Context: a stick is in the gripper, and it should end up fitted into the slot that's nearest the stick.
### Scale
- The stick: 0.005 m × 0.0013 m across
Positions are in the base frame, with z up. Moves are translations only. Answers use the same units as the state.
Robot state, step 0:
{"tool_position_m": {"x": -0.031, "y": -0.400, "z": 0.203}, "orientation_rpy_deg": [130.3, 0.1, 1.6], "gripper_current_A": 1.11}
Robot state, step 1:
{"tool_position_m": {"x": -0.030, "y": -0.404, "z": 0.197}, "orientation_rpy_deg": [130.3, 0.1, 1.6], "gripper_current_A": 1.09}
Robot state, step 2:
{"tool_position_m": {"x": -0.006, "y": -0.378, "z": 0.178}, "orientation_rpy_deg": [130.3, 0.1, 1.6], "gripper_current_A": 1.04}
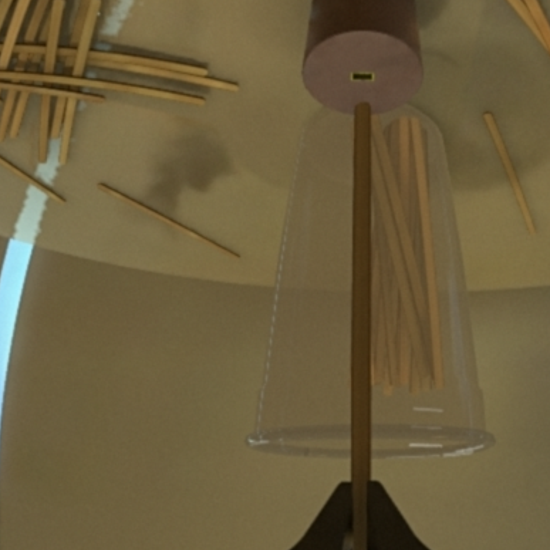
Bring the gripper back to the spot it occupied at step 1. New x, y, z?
{"x": -0.030, "y": -0.404, "z": 0.197}
